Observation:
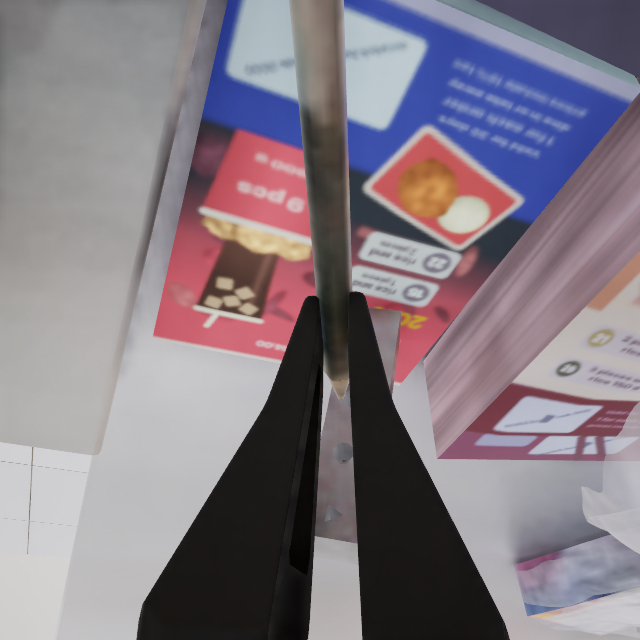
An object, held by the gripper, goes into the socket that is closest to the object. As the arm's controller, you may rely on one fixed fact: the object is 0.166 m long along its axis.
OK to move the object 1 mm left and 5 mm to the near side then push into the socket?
Not yet. Swing the object's tail end 4 deg to the near side, pivoting on its leading end. Then make that move, and push it straight in.
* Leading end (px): (341, 404)
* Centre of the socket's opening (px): (343, 452)
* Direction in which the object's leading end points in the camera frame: [0.06, 0.68, 0.73]
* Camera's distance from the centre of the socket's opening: 18.5 cm
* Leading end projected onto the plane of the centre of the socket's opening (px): (343, 435)
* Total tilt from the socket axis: 4 deg
